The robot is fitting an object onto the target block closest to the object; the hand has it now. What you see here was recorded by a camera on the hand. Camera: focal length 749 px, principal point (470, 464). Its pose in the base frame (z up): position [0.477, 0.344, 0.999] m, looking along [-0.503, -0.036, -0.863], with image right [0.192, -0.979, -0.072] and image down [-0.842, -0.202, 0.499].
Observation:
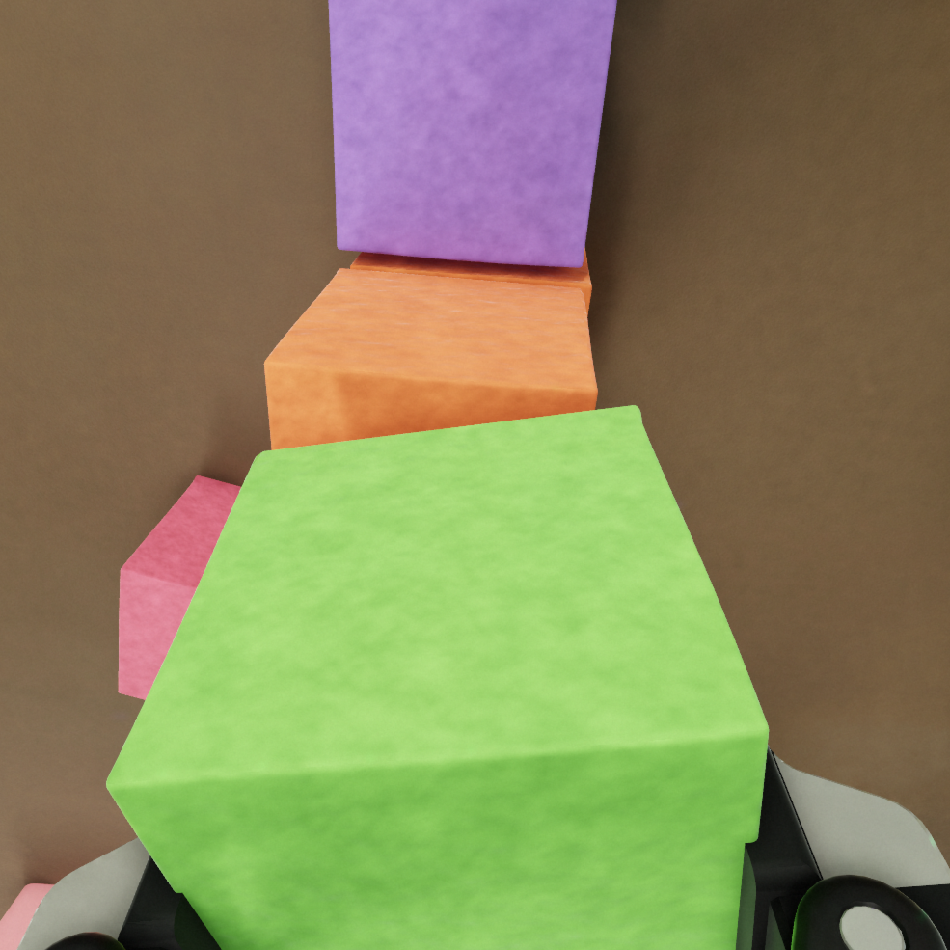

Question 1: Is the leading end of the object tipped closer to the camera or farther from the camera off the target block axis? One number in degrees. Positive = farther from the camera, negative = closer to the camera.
-1
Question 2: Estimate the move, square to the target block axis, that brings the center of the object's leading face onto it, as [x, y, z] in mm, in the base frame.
[-2.0, 10.9, 0.0]
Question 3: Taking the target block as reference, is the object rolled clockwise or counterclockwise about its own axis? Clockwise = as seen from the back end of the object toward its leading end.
Counterclockwise
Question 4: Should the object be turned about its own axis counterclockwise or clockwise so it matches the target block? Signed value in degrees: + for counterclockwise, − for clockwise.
-12
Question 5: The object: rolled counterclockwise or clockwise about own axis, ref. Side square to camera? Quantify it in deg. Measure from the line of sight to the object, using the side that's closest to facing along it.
8° counterclockwise
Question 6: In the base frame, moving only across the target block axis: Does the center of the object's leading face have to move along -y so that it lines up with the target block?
No
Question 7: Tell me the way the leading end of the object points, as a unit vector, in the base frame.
[0.02, 0.07, -1.00]
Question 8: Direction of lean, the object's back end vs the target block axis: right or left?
Right
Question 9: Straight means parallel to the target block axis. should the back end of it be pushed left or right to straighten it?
left
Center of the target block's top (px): (423, 516)
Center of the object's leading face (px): (472, 573)
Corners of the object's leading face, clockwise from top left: (259, 449), (638, 402), (646, 674), (346, 703)
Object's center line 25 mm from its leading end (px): (472, 679)
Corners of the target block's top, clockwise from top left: (260, 360), (600, 389), (558, 645), (282, 618)
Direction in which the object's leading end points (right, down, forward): [0.00, -0.53, 0.85]
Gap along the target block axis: 17.3 mm
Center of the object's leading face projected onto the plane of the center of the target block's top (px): (478, 519)
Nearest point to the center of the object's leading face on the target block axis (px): (412, 569)
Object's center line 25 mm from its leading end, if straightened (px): (461, 675)
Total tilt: 4°
